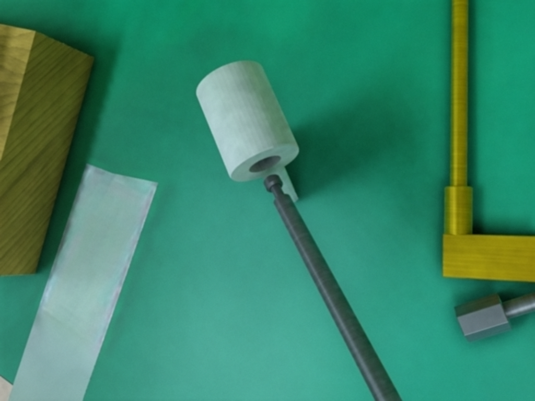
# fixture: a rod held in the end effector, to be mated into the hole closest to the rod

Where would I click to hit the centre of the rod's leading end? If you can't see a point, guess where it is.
x=270, y=179
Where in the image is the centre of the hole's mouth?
x=265, y=164
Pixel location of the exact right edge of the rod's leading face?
x=278, y=175
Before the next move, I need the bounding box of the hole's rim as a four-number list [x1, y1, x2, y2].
[248, 155, 281, 172]
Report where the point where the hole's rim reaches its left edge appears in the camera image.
x=249, y=171
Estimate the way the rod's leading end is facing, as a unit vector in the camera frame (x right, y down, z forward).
[-0.35, -0.70, 0.63]
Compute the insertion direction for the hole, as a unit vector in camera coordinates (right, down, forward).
[-0.38, -0.89, 0.26]
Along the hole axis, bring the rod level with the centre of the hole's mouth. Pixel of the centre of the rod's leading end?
x=267, y=170
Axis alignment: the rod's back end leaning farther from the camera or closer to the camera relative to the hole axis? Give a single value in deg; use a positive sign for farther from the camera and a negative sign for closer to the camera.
-24
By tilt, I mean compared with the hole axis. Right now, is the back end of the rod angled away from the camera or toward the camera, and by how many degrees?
Toward the camera, 24 degrees
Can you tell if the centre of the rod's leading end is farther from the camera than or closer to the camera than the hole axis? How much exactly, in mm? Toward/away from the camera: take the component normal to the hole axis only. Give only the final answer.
7.4 mm farther
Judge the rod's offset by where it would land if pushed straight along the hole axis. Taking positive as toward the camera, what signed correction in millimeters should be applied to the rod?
+7.4 mm
